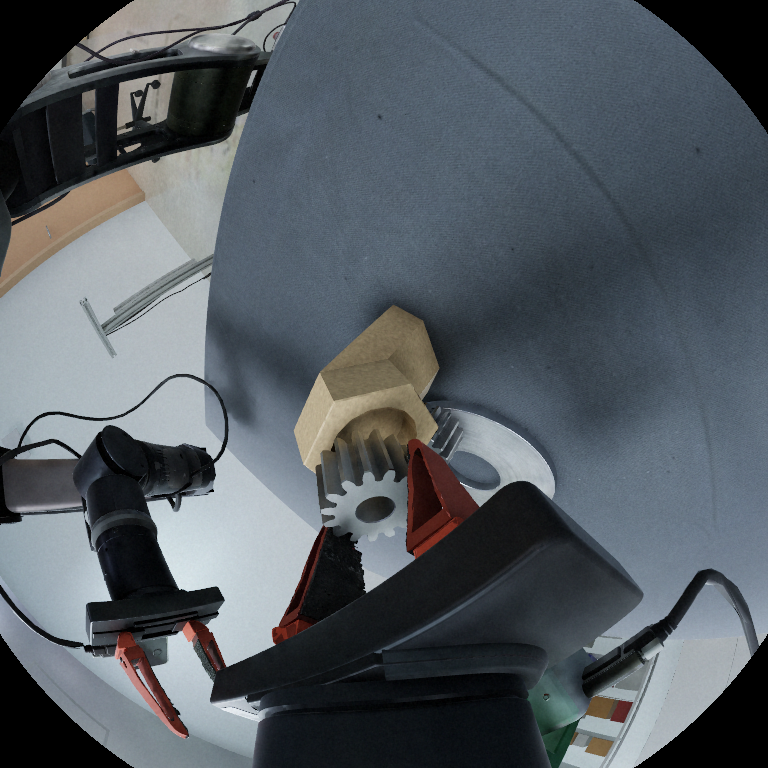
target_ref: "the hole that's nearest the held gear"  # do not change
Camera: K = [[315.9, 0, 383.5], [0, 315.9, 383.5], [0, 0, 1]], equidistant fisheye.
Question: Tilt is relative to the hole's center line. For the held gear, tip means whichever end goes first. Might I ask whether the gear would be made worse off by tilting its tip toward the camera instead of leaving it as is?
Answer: No
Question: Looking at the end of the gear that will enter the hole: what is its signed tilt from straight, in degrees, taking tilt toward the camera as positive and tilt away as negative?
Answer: -7.2°
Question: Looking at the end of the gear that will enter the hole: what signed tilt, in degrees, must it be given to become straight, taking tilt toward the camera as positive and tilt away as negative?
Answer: 7.2°
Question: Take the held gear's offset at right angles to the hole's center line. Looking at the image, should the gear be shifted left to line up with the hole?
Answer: No
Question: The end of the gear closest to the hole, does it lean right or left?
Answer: It leans right.
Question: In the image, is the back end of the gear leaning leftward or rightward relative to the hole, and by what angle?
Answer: Leftward, 7.5°
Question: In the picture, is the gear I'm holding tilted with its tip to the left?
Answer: No
